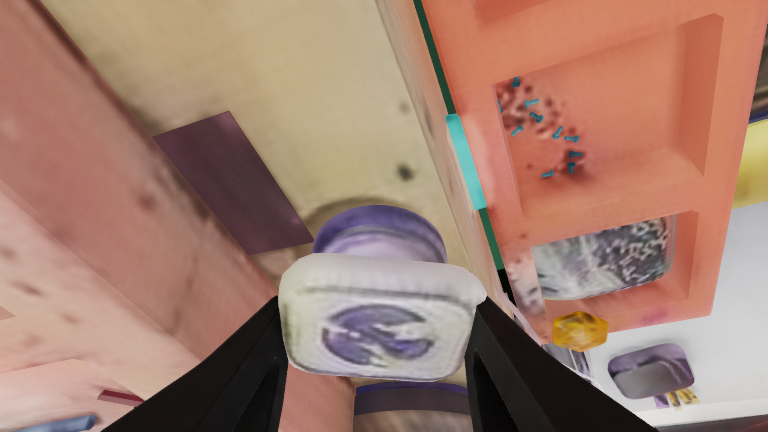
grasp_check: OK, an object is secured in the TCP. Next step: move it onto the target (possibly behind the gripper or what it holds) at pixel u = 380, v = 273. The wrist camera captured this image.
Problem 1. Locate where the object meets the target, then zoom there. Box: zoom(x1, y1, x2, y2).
zoom(260, 170, 520, 430)
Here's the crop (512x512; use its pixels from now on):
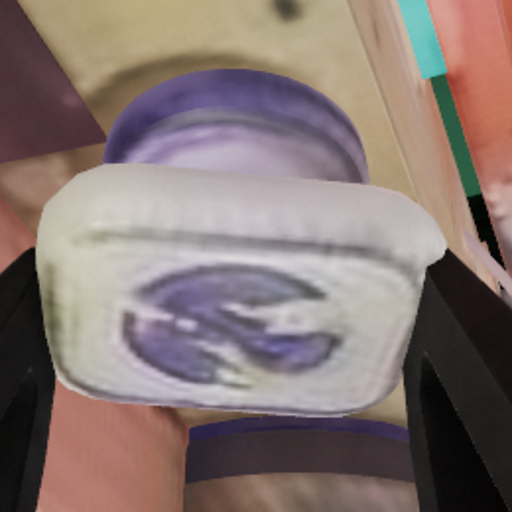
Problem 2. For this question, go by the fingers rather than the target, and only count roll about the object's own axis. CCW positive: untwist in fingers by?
+7°
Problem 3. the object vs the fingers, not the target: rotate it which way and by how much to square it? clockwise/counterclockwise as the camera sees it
counterclockwise, 7°
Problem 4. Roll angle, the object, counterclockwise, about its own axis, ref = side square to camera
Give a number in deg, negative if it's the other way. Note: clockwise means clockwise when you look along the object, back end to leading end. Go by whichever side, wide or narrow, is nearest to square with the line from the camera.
-6
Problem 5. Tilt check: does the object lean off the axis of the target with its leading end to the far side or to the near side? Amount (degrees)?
far side, 1 deg
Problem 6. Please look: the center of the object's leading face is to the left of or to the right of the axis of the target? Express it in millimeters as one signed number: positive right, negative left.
-0.1
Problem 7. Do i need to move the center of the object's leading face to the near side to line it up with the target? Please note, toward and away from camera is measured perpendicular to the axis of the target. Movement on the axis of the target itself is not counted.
yes
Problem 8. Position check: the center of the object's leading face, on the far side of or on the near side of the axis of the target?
far side
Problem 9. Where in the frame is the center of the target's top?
(236,203)
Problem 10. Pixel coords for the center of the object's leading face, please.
(234,264)
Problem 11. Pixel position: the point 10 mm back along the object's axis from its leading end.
(233,332)
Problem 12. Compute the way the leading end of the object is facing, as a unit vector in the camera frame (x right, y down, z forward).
[0.01, -0.67, 0.74]
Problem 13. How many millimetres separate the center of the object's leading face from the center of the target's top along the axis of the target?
7.1 mm
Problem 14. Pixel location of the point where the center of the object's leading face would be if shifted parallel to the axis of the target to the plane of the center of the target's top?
(235,220)
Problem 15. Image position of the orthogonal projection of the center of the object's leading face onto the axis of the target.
(235,247)
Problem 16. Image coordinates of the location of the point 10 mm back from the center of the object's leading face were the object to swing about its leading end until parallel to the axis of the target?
(234,334)
